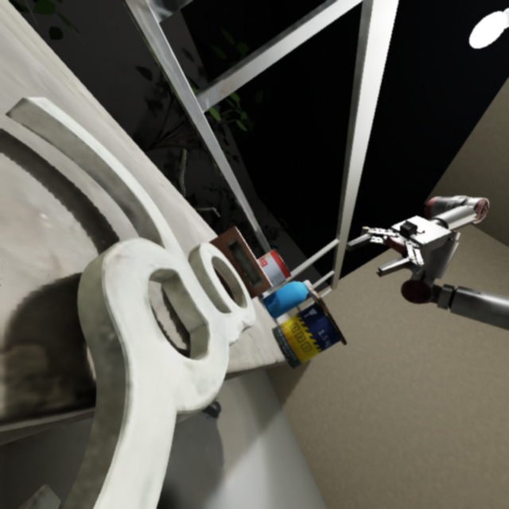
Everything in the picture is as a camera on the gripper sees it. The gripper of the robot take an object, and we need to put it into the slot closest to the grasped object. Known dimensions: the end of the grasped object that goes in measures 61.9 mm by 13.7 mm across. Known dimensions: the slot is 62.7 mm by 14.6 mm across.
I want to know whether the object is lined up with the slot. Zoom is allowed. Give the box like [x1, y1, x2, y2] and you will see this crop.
[30, 120, 290, 380]
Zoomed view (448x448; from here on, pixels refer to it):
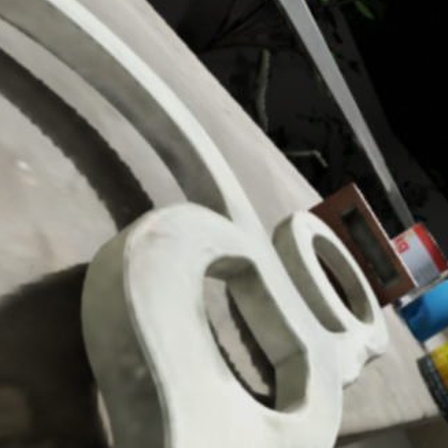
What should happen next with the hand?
Swing the object's back end 10.4° toward the top of the picture, pivoting on its leading end. Shift the object 13.2 mm to the right and 16.7 mm toward the top of the picture. Then guide it straight in.
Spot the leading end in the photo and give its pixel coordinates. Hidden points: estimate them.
(349, 267)
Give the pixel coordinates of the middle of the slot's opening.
(368, 245)
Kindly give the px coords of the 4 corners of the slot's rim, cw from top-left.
(340, 217), (356, 207), (398, 275), (381, 286)
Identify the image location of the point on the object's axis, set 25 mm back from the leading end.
(340, 273)
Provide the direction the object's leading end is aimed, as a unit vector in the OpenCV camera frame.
[0.11, -0.05, 0.99]
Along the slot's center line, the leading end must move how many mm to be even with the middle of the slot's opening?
Can't tell exactly when looking along the axis: about 1 to 27 mm. A side view would settle it.
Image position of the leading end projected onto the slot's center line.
(366, 244)
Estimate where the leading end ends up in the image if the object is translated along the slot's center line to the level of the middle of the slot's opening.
(351, 267)
